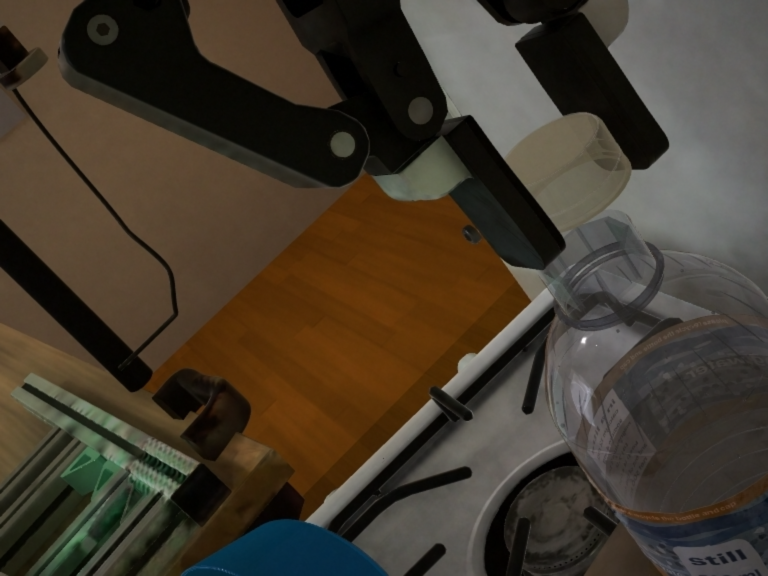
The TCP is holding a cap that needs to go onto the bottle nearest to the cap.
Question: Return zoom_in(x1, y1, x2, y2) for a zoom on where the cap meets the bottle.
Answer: zoom_in(490, 100, 750, 360)
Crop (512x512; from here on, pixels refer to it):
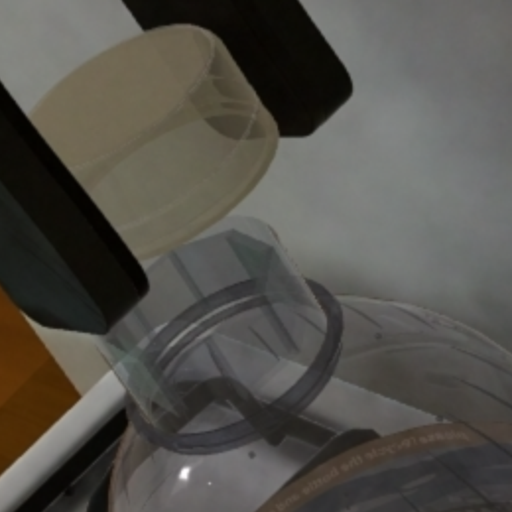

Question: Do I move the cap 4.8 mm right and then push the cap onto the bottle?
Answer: No. That move goes the wrong way. Tilt the cap's back end 2 degrees toward the camera, pivoting on its lower end. Move the cap 4.8 mm left. Then slide it straight on.
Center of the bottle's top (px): (187, 294)
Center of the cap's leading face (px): (168, 186)
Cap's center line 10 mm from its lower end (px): (124, 119)
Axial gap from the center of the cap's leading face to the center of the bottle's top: 13.8 mm
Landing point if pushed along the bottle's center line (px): (223, 272)
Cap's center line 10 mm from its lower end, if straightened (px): (126, 120)
